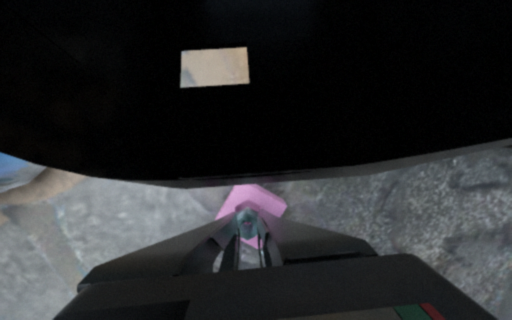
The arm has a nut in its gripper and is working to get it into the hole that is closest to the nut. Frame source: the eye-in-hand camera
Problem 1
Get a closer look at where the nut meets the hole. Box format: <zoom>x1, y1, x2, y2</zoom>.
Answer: <zoom>200, 170, 300, 270</zoom>
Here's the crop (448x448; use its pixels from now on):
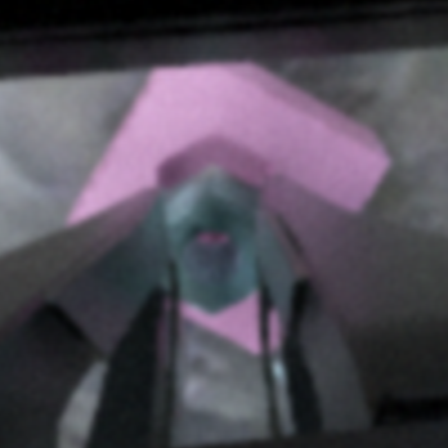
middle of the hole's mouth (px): x=214, y=197
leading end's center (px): x=213, y=218
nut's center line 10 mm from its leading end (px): x=212, y=255
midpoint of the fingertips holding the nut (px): x=212, y=224
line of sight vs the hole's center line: 24.4°
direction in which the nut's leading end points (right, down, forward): [-0.03, -0.16, 0.99]
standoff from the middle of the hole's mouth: 15 mm
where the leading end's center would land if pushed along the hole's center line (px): x=214, y=179

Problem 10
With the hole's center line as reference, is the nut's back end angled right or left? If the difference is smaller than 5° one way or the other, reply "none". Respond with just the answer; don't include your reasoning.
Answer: none

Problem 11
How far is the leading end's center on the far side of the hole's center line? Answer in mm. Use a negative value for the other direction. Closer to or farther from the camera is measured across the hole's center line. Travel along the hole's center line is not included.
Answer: -3

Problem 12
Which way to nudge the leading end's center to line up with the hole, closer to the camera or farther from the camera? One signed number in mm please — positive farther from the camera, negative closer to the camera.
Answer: +3
